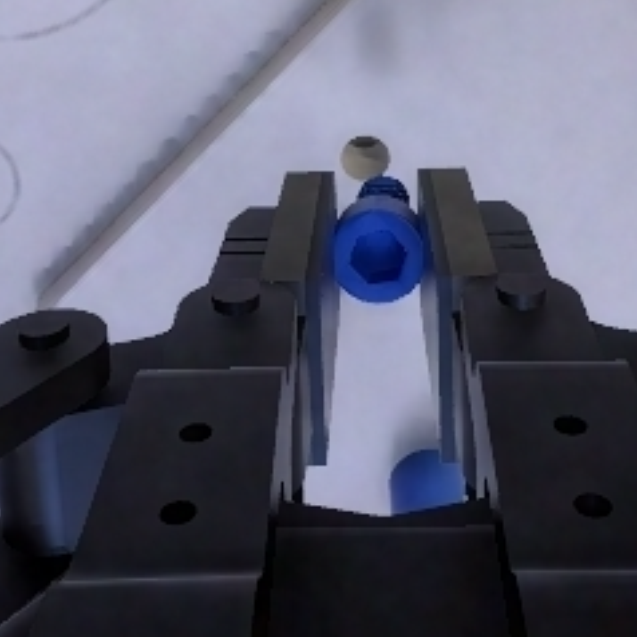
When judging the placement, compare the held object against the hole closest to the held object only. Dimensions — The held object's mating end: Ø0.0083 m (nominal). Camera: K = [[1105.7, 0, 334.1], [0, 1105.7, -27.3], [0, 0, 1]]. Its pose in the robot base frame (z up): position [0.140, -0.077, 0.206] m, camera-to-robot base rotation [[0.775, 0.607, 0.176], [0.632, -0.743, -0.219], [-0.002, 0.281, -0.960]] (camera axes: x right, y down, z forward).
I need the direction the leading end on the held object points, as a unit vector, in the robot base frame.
[0.19, -0.12, -0.97]
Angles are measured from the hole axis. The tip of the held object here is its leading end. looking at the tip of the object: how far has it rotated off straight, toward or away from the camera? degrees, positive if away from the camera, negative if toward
+12.5°
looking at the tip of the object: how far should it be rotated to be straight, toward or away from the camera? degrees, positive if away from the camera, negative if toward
-12.5°
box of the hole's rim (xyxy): [341, 136, 389, 181]
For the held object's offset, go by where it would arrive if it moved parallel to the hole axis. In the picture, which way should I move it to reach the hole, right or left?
left
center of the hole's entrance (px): (365, 158)
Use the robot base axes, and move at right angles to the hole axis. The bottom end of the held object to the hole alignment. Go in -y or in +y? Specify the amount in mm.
6 mm -y
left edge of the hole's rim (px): (340, 160)
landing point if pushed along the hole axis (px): (377, 128)
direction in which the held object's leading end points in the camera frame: [0.07, -0.07, 0.99]
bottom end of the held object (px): (383, 200)
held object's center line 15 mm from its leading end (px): (380, 228)
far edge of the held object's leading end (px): (384, 226)
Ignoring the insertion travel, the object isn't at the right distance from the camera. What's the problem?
It's too close to the camera.
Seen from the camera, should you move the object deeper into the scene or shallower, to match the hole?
Deeper
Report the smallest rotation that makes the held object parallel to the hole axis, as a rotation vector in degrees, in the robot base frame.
[7, 11, 0]
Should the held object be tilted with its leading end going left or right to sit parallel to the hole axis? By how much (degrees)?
3.3° left
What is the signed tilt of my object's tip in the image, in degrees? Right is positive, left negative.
3.3°
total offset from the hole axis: 6 mm
